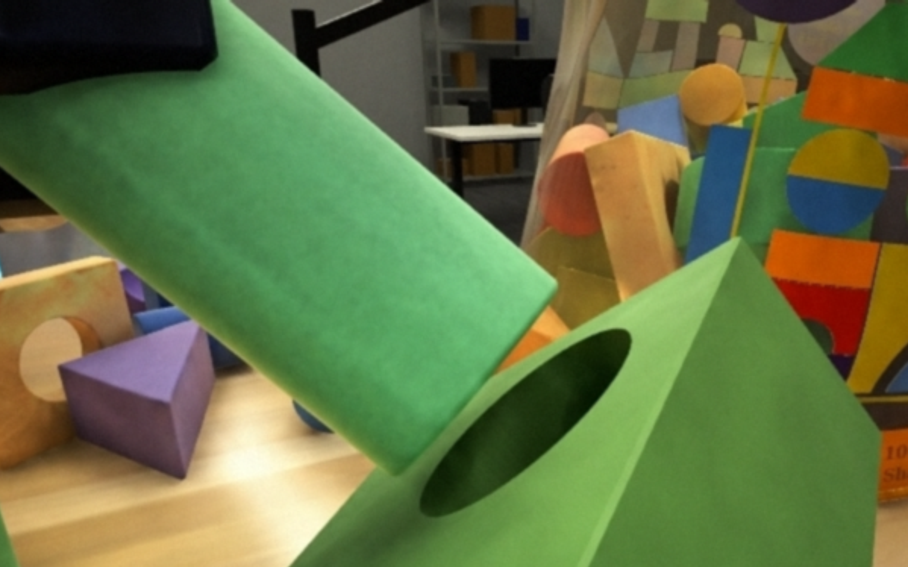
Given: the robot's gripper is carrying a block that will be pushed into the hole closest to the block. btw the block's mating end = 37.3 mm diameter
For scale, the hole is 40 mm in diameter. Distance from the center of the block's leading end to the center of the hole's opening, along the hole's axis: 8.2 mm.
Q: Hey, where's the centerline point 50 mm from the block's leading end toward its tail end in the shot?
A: [205, 149]
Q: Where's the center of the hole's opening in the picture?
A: [522, 416]
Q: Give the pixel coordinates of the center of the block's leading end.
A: [479, 380]
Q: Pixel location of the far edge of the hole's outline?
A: [503, 394]
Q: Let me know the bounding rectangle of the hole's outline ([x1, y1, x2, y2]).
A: [419, 328, 631, 517]
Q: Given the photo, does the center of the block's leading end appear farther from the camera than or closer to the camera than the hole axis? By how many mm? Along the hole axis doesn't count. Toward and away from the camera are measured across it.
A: Farther, 1.0 mm
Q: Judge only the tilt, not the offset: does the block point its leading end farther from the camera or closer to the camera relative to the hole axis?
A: Closer
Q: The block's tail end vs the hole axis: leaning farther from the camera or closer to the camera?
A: Farther
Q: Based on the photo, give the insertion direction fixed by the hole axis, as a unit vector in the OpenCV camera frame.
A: [0.62, 0.75, 0.23]
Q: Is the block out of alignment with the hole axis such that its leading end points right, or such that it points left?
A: Right
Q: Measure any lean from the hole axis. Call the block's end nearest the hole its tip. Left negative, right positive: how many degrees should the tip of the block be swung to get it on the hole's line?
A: -8.7°
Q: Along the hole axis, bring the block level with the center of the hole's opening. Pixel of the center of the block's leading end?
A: [514, 421]
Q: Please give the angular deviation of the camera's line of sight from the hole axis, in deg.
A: 75.1°
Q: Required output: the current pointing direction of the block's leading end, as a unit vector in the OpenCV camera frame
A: [0.75, 0.65, 0.11]
